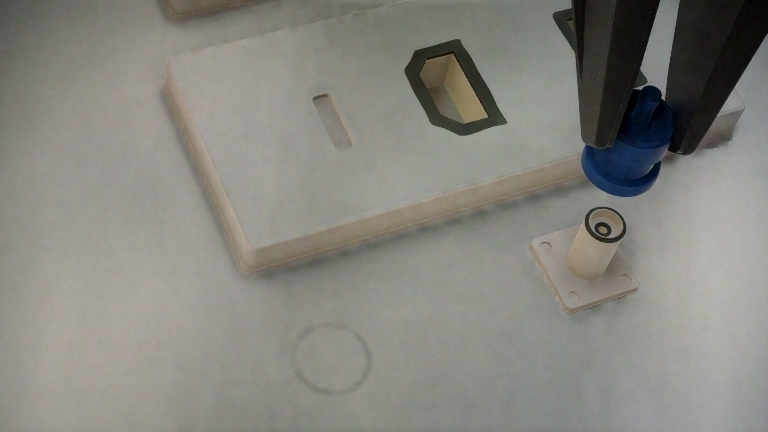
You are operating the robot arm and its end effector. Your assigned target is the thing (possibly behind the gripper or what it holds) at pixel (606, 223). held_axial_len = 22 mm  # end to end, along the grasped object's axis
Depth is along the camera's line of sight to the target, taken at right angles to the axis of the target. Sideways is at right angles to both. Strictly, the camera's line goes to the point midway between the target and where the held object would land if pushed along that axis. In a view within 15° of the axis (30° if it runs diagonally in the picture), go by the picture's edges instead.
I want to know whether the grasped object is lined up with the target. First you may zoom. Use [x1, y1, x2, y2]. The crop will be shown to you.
[490, 40, 700, 250]
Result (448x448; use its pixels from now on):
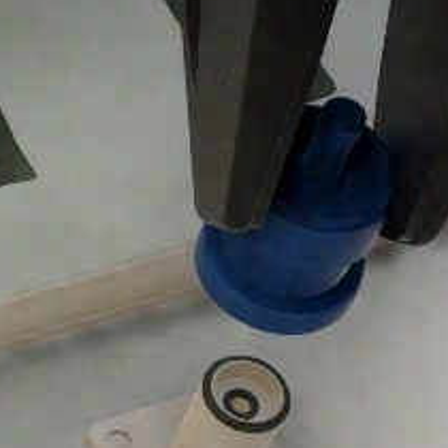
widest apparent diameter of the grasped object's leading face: 169 px
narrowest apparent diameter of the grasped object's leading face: 130 px
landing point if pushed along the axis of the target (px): (224, 369)
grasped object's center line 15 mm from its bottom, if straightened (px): (325, 166)
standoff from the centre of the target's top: 0.0162 m
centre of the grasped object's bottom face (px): (274, 269)
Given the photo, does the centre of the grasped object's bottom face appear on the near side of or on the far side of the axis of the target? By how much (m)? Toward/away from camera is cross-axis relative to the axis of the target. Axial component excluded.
0.0011 m to the far side
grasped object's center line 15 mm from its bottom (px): (321, 165)
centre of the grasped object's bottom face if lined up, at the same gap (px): (299, 292)
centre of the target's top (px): (247, 391)
